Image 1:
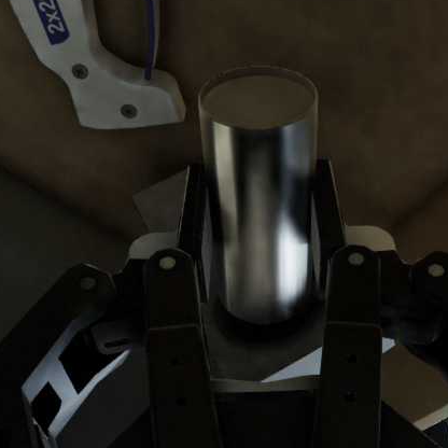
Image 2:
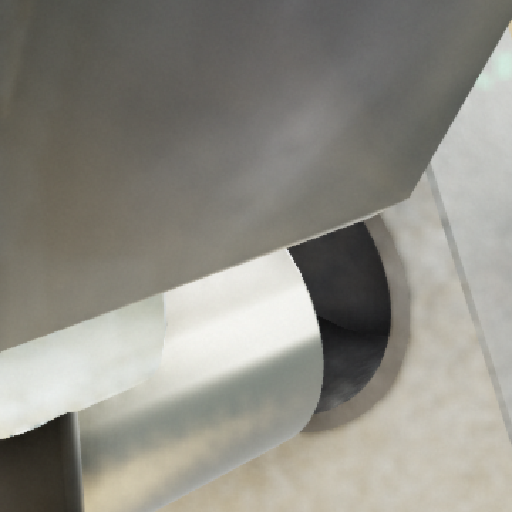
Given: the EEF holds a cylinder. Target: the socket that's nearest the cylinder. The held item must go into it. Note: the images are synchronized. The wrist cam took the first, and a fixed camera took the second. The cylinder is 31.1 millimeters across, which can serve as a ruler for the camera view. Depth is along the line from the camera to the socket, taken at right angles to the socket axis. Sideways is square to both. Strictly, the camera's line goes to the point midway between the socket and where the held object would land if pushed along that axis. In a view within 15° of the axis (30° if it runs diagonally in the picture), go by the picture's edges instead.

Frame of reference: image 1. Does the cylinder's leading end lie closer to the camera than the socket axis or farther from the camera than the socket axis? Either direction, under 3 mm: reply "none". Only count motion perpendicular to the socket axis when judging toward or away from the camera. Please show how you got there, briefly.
Image 1: leading end at [264, 288], socket at [268, 301]
Image 2: leading end at [214, 311], socket at [246, 277]
Let g be the gap along the axis, d the offset away from image 1's camera, and s the offset to the right in image 1
s ≈ 0.9 mm
In image 1 it looks 4.7 mm out along the axis: 0.63 g + 0.77 d = 4.7
In image 2 it looks 1.3 mm across the axis (down is positive): 0.89 d - 0.45 s = 1.3
Solving: g = 5.1 mm, d = 1.9 mm
Answer: none
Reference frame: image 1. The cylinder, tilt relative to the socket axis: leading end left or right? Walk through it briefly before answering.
Leading end at [264, 288]
50 mm back along its center line: [260, 176]
If it were straight, that would be at [218, 183]
The difference has a component of 41.3 px right
At about 3.51 px/mm, that's 41.3 / 3.51 = 11.8 mm
Its tail end leans asin(11.8 / 50) = 14° that way, so its leading end points left
Answer: left
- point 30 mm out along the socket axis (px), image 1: [242, 245]
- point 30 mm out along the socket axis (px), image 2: [30, 405]
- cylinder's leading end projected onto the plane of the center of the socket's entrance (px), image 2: [243, 293]
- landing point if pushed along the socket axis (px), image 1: [268, 296]
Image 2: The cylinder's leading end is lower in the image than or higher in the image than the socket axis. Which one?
lower
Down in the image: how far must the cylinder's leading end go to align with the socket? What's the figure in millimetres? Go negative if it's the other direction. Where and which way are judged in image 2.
-1.3
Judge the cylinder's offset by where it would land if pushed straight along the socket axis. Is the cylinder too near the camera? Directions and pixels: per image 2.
No
